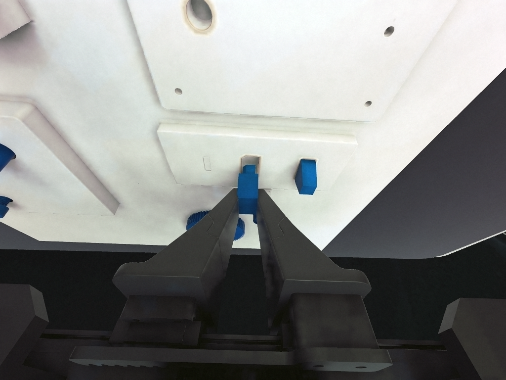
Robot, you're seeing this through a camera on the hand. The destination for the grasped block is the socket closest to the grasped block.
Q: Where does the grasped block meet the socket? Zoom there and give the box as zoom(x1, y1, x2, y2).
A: zoom(210, 140, 310, 240)
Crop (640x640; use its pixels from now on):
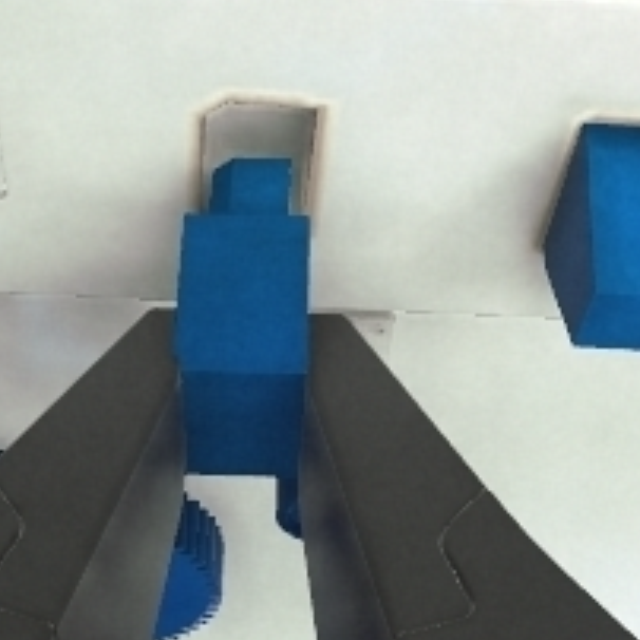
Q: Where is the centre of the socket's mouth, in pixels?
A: (255, 171)
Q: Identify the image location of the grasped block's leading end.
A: (252, 208)
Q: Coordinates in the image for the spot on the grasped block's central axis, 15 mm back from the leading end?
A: (246, 329)
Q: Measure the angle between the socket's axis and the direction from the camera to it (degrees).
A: 49
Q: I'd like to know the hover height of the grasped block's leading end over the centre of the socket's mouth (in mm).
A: 2.5
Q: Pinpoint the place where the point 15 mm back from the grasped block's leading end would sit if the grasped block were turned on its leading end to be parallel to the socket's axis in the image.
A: (249, 326)
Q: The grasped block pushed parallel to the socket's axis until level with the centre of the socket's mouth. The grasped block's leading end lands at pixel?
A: (253, 189)
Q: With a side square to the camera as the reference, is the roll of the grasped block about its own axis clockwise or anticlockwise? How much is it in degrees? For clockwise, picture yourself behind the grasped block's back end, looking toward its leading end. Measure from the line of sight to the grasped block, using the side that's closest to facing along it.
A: 2° anticlockwise
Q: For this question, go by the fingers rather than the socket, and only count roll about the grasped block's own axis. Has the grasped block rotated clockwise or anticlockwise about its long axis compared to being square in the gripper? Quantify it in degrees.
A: 1° anticlockwise
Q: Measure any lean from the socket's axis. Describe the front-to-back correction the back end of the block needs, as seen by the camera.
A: Leaning toward the camera
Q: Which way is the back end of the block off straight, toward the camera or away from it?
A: Away from the camera, by 2°.
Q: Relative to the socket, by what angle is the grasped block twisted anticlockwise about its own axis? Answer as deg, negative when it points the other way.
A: 3
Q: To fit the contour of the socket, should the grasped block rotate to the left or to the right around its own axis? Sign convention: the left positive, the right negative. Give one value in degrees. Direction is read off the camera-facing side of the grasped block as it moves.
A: -3
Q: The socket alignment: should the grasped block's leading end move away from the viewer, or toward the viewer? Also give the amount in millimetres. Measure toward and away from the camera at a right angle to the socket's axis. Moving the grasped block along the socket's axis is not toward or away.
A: 2.9 mm toward
